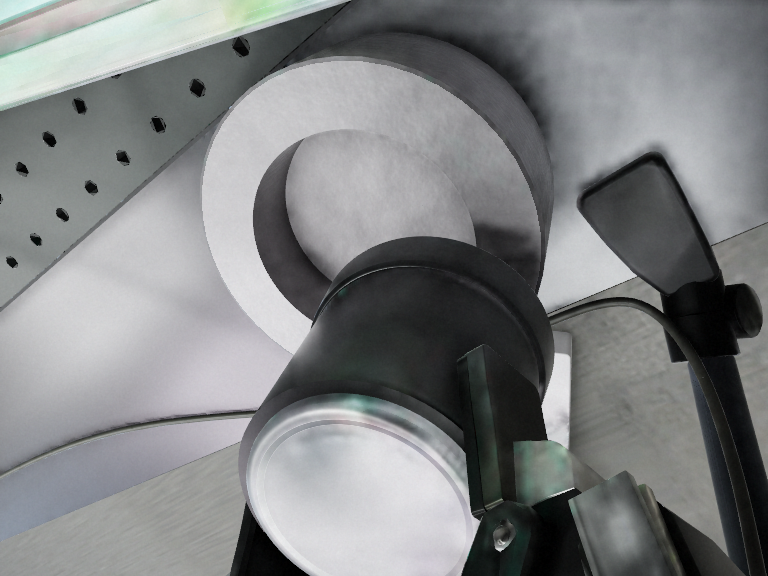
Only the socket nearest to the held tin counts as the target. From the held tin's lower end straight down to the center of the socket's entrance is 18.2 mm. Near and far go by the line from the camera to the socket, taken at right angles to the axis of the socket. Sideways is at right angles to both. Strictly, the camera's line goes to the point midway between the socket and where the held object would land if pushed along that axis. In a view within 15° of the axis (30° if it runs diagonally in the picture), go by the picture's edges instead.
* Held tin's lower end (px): (432, 347)
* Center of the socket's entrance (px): (359, 245)
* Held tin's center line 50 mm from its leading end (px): (390, 447)
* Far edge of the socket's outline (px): (321, 326)
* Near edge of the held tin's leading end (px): (490, 252)
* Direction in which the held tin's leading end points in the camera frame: [0.27, -0.41, 0.87]
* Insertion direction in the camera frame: [0.29, -0.49, 0.82]
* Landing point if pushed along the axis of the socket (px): (443, 316)
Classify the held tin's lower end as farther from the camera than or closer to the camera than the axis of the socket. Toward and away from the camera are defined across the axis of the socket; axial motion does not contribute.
Farther
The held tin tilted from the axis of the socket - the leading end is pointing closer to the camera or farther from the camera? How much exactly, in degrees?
Farther, 6°
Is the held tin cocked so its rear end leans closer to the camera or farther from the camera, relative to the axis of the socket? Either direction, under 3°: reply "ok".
Closer
